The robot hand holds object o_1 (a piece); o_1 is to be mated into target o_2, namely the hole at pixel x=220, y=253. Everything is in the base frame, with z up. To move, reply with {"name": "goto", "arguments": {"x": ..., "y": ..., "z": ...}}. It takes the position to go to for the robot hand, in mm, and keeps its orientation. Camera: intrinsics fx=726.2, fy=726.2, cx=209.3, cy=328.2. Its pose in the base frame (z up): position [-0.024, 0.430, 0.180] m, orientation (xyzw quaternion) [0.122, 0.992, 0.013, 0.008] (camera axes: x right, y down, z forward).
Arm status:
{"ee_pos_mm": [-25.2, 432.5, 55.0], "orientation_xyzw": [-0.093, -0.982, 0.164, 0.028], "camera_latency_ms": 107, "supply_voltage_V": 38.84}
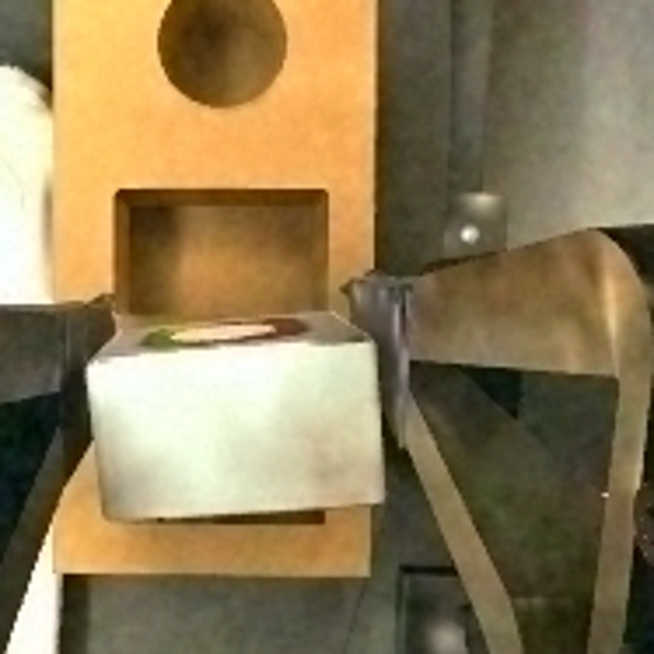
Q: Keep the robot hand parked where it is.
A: {"name": "goto", "arguments": {"x": -25.2, "y": 432.5, "z": 55.0}}
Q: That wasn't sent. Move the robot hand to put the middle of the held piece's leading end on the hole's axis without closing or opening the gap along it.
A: {"name": "goto", "arguments": {"x": -28.9, "y": 410.1, "z": 55.0}}
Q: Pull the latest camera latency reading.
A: 107 ms
